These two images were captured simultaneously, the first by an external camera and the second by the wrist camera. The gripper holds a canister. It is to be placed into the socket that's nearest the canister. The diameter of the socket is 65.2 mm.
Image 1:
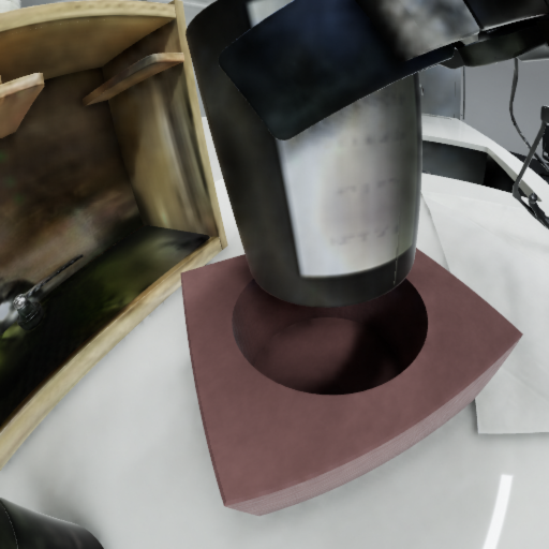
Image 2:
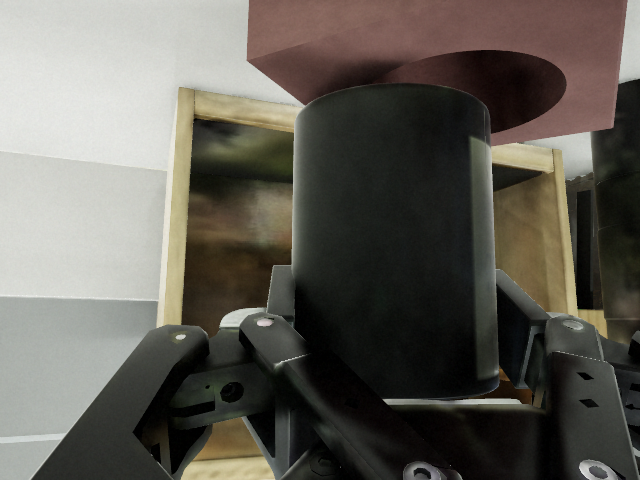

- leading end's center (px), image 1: (331, 253)
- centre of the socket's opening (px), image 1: (330, 305)
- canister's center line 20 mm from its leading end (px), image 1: (327, 204)
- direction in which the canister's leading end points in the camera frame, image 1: [0.18, 0.80, 0.58]
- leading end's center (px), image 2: (389, 118)
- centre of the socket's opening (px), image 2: (457, 103)
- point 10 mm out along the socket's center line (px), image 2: (458, 132)
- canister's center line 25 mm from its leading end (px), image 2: (389, 193)
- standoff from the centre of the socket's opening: 6 mm
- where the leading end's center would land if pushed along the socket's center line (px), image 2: (389, 102)
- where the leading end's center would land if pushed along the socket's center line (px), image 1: (331, 265)
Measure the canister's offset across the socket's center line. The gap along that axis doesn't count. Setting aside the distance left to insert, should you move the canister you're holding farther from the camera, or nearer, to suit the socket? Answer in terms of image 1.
Nearer
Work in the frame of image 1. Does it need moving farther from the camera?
No.
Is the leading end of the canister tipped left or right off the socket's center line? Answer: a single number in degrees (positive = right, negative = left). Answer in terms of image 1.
4
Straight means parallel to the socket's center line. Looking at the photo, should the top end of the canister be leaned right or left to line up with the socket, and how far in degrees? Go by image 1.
Right, 4°
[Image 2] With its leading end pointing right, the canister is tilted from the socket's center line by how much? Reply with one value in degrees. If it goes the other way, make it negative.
1
